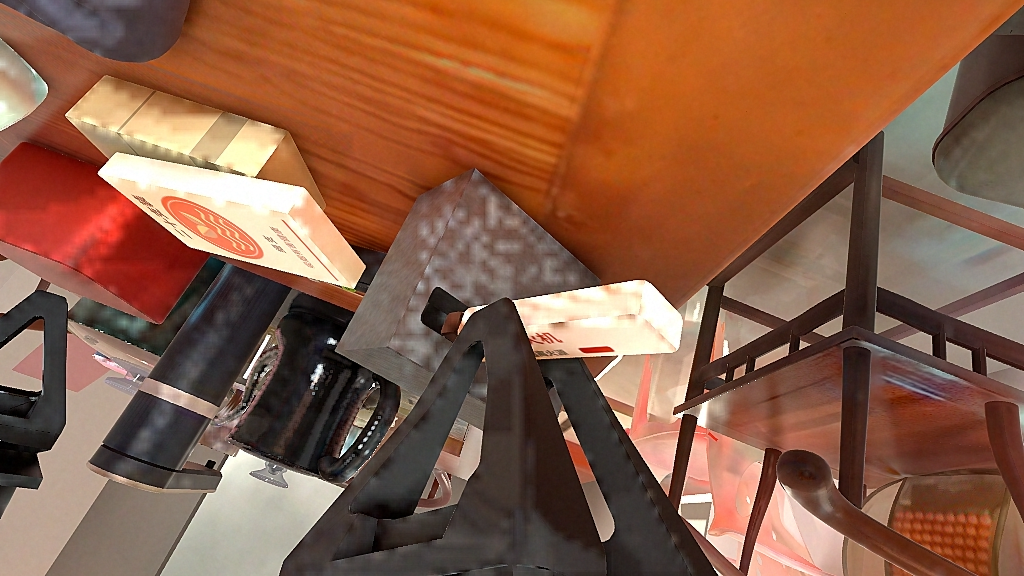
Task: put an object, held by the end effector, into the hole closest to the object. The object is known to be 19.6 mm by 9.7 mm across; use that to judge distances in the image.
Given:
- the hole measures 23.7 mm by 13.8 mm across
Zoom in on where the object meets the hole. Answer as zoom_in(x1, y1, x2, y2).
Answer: zoom_in(380, 210, 660, 490)
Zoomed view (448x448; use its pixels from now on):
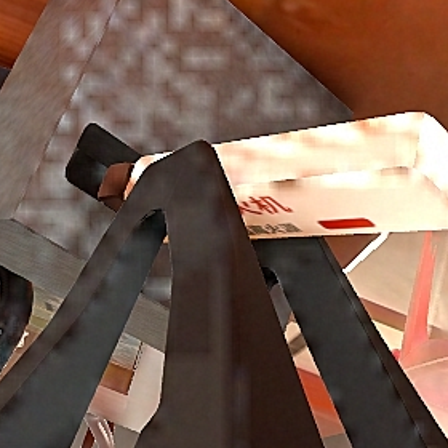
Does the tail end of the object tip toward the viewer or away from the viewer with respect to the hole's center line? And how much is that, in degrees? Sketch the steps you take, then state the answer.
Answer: If it were straight, the object would be seen about 35° from end-on
It's seen about 39° from end-on
Its tail end leans 39 - 35 = 4° away from the viewer, so its leading end points toward the viewer
So: away, 4°
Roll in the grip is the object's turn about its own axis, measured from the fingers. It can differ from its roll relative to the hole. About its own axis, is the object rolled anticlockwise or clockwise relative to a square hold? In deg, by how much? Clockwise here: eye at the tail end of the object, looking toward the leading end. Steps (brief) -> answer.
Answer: Across its leading end, its midline runs from (123, 224) to (138, 183)
Square in the fingers, that would run from (123, 224) to (139, 183)
So it's rolled about 1° anticlockwise
So: anticlockwise, 1°
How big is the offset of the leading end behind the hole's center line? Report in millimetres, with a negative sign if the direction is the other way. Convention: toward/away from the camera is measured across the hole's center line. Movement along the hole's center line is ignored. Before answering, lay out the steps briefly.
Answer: Leading end at (131, 203), hole at (119, 176)
Gap along the axis ≈ 3.0 mm
Pushed straight in, it lands at (123, 204)
Its miss has a component of 0.6 px away from the viewer
Scale that way ≈ 4.03 px/mm
Offset = 0.6 / 4.03 = 0.1 mm
So: +0.1
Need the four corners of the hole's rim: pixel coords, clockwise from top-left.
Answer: (89, 118), (172, 176), (148, 233), (61, 177)
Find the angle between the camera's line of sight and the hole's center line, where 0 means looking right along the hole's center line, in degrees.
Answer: 34°
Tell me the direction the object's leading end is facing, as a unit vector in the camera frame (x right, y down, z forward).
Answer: [-0.70, 0.13, 0.70]
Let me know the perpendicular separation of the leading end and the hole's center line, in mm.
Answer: 5.7 mm
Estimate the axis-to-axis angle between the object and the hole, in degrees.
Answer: 5°
